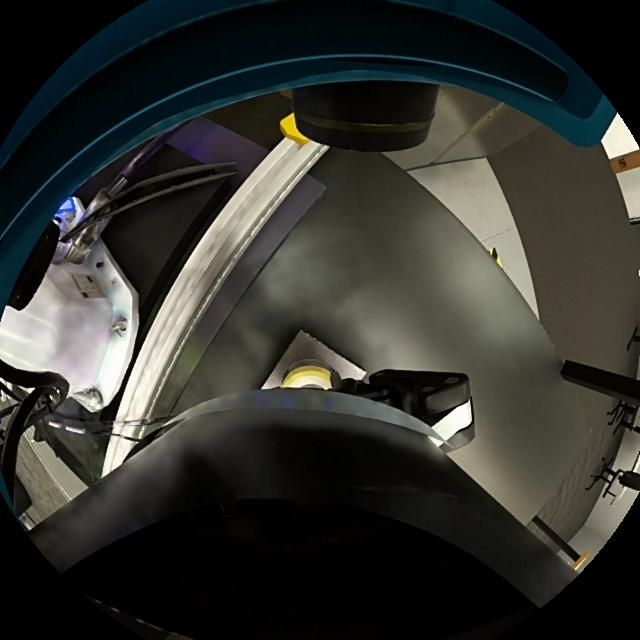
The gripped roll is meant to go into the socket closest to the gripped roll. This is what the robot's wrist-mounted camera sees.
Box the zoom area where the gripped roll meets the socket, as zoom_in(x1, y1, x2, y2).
zoom_in(260, 330, 370, 440)
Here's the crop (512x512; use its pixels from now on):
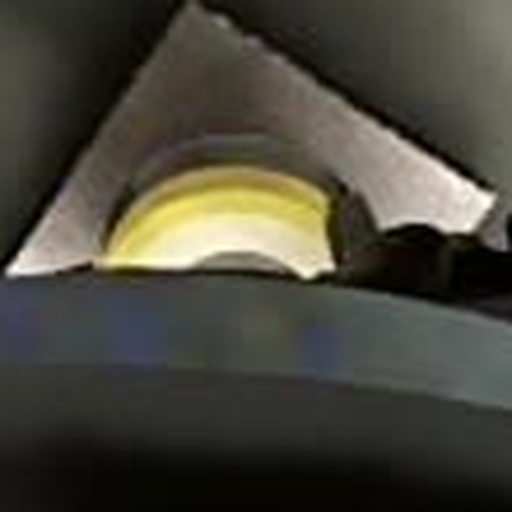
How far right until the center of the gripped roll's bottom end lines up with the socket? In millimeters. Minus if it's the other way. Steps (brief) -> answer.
Leading end at (239, 284), socket at (235, 250)
Gap along the axis ≈ 14.9 mm
Pushed straight in, it lands at (234, 252)
Its miss has a component of 1.9 px left
Scale that way ≈ 5.85 px/mm
Offset = 1.9 / 5.85 = 0.3 mm
Final answer: 0.3
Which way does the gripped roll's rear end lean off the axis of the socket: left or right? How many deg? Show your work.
Leading end at (239, 284)
10 mm back along its center line: (238, 307)
If it were straight, that would be at (244, 308)
The difference has a component of 5.5 px left
At about 6.65 px/mm, that's 5.5 / 6.65 = 0.8 mm
Its rear end leans asin(0.8 / 10) = 5° that way, so its leading end points right
Final answer: 5° left
